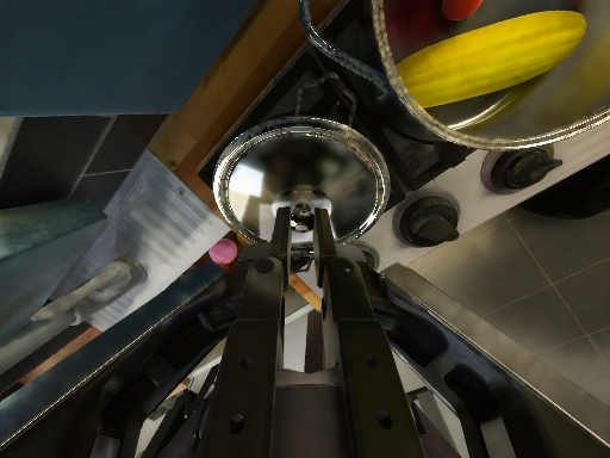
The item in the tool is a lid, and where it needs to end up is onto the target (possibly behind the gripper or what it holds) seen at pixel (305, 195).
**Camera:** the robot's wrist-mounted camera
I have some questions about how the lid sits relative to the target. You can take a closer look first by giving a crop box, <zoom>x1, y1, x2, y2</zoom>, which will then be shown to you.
<zoom>160, 80, 420, 340</zoom>
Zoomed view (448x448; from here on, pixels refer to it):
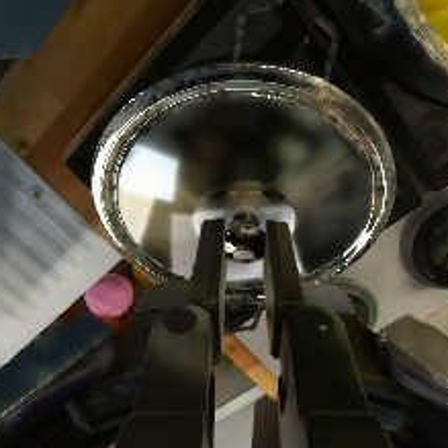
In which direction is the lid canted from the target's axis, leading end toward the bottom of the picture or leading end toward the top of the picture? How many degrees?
26° up
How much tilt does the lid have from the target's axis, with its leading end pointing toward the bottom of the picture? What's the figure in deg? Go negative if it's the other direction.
-26
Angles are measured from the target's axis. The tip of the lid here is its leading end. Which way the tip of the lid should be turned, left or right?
It should be turned to the right.
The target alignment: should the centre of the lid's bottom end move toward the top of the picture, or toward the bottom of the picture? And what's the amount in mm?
0.2 mm down
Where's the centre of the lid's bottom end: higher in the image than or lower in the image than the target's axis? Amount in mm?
0.2 mm higher
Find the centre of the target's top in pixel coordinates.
(250, 199)
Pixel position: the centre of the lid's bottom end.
(243, 215)
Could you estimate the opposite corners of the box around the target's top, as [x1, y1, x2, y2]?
[132, 59, 375, 303]
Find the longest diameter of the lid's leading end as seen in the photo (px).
271
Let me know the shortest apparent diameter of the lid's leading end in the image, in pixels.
210
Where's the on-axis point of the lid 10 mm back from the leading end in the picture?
(243, 235)
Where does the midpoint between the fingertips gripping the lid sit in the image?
(244, 249)
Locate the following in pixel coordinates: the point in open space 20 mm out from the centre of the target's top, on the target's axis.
(245, 212)
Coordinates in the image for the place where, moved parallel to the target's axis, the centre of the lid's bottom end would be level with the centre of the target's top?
(249, 198)
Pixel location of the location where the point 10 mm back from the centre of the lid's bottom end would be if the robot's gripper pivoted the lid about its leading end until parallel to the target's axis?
(240, 223)
